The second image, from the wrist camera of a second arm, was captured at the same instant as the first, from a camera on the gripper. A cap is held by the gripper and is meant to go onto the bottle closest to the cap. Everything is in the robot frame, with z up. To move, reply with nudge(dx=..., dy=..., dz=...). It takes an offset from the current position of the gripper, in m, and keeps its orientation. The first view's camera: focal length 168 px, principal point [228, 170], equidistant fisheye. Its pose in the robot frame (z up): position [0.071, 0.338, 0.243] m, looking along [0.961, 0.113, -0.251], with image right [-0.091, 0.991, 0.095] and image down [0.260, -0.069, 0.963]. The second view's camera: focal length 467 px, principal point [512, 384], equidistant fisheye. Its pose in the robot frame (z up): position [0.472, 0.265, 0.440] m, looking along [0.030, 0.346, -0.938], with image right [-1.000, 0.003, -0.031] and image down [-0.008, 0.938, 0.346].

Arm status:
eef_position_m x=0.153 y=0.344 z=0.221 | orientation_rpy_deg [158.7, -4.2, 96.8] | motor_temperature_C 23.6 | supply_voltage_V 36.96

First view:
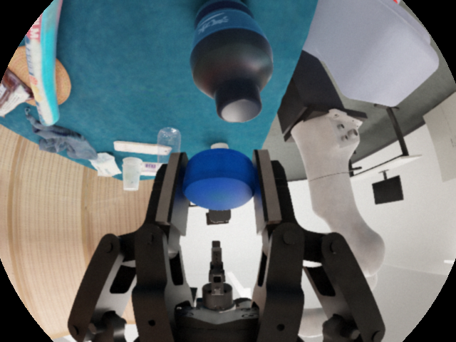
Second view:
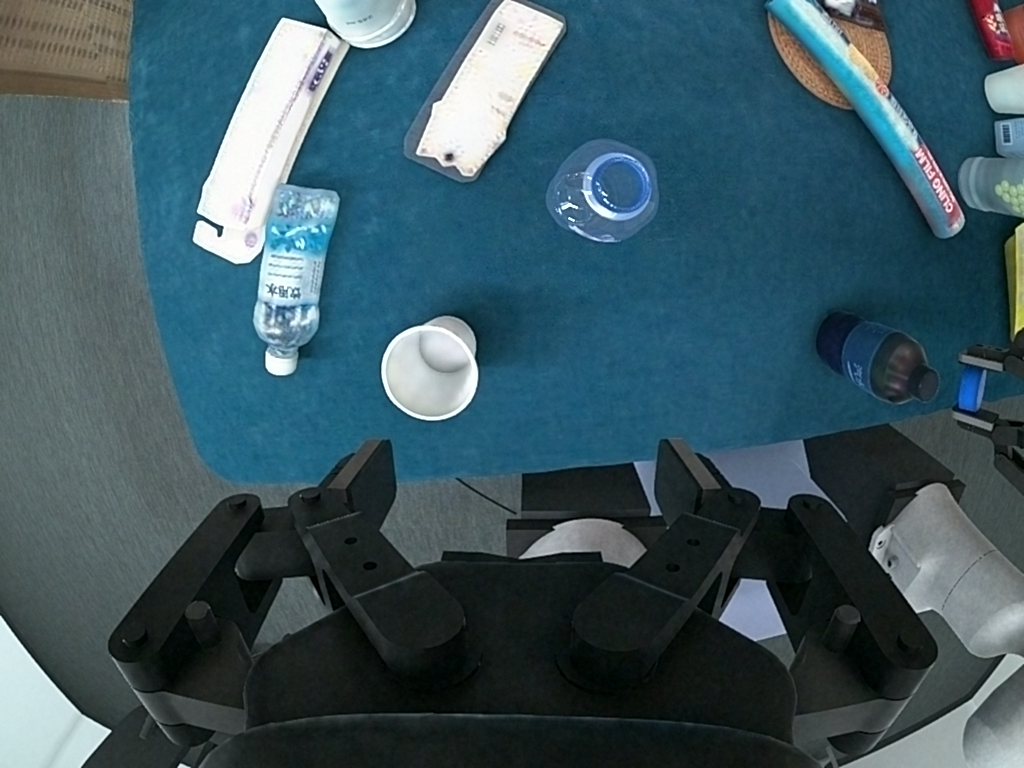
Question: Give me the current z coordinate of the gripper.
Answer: 0.221 m
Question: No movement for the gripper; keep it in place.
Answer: nudge(dx=0.000, dy=0.000, dz=0.000)
